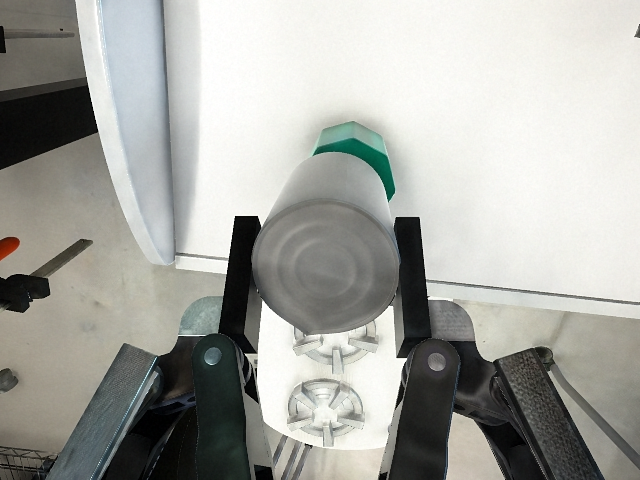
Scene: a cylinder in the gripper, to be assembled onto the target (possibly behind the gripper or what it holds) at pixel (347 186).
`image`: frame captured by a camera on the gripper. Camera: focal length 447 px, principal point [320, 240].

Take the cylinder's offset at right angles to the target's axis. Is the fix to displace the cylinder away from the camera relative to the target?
No
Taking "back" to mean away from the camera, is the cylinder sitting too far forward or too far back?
too far back
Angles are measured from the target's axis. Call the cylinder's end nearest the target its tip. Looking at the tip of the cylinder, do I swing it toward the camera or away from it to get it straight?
Toward
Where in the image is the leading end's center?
[334, 203]
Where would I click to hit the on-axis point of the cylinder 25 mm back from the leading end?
[331, 225]
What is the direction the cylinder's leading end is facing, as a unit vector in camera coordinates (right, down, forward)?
[0.07, -0.39, 0.92]
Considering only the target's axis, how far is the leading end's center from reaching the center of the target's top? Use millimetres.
9 mm
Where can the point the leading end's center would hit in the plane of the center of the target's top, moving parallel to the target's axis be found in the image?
[334, 196]
